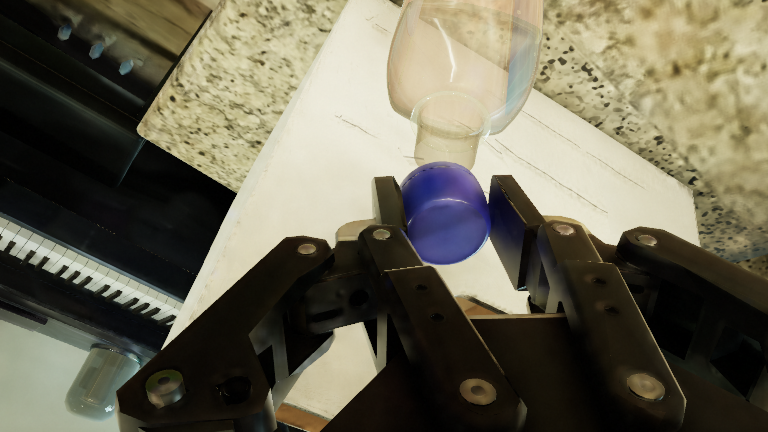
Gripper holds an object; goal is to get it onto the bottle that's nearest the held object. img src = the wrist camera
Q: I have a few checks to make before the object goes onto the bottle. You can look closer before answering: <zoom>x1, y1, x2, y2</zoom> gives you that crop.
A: <zoom>340, 70, 530, 260</zoom>
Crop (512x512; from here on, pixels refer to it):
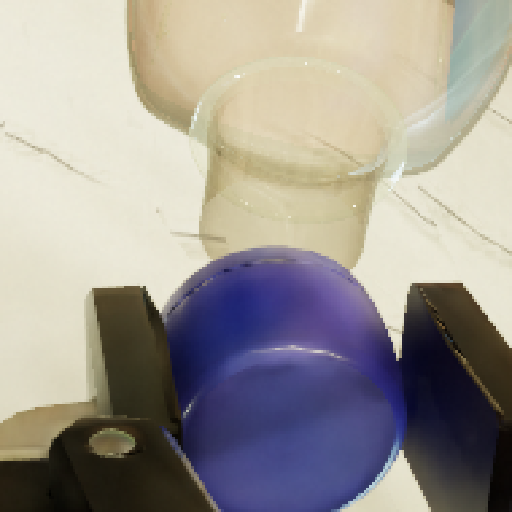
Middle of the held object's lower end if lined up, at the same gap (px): (262, 339)
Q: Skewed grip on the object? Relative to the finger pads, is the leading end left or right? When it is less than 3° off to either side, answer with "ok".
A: ok
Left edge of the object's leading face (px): (150, 335)
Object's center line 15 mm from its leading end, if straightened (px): (247, 432)
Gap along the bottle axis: 18.4 mm
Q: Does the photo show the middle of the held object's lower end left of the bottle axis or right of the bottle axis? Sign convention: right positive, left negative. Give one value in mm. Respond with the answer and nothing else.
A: 0.2
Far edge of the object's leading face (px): (255, 429)
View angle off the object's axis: 36°
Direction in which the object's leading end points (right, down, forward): [-0.06, -0.60, 0.80]
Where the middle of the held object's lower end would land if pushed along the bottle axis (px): (281, 238)
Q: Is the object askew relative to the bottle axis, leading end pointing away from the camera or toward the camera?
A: Away
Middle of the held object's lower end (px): (263, 340)
